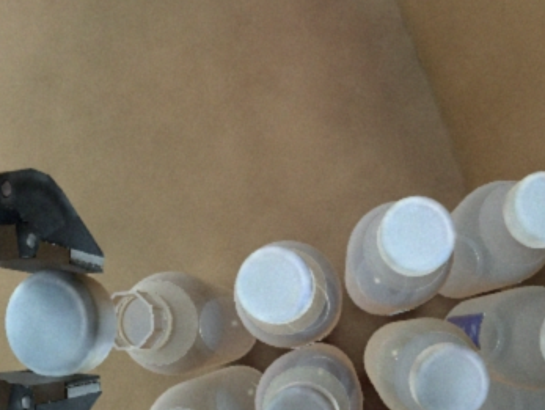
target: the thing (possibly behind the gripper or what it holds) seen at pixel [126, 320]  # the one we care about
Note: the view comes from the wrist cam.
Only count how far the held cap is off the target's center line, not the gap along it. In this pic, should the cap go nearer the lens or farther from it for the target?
Farther
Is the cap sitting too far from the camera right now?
No
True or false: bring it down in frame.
False
